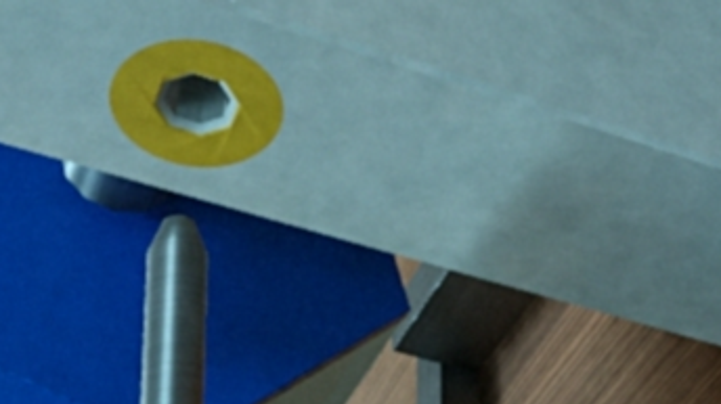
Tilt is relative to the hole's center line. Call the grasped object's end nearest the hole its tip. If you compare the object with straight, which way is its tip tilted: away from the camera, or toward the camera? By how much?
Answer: Toward the camera, 15 degrees
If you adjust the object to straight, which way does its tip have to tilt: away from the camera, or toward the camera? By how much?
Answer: Away from the camera, 15 degrees
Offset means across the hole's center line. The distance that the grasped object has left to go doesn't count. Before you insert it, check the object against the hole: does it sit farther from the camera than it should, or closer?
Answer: Closer
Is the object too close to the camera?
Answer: Yes.
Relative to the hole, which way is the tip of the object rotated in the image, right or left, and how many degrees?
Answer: Left, 4 degrees
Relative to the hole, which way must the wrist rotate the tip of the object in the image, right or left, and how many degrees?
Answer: Right, 4 degrees
